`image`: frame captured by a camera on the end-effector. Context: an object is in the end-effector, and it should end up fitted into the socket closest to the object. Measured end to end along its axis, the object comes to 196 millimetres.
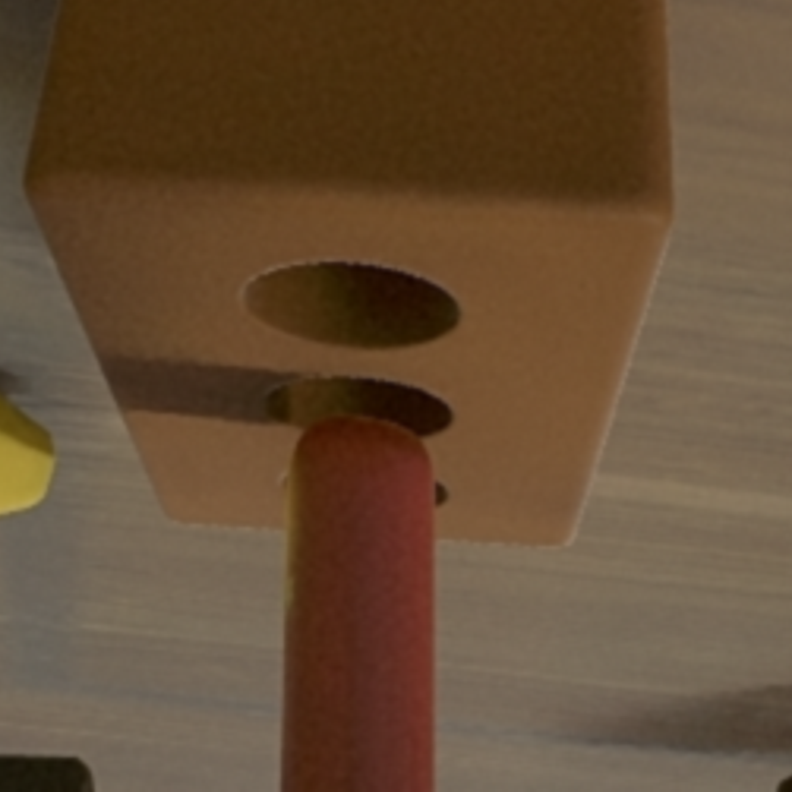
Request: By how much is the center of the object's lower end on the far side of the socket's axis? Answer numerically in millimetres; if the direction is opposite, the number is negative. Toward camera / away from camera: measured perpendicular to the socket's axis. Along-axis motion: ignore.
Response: -2

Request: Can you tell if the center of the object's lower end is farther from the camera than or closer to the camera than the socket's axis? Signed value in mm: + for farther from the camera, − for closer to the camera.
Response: -2

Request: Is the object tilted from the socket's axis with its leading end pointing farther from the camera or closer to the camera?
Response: Farther
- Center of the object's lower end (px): [361, 425]
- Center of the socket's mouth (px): [357, 410]
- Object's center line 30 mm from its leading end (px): [333, 727]
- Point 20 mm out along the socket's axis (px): [343, 603]
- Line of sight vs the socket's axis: 70°
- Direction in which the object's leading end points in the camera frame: [0.09, -0.80, 0.59]
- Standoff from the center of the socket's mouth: 2 mm
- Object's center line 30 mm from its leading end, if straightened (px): [339, 731]
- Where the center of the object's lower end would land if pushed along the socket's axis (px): [362, 404]
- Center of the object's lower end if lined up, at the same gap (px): [356, 431]
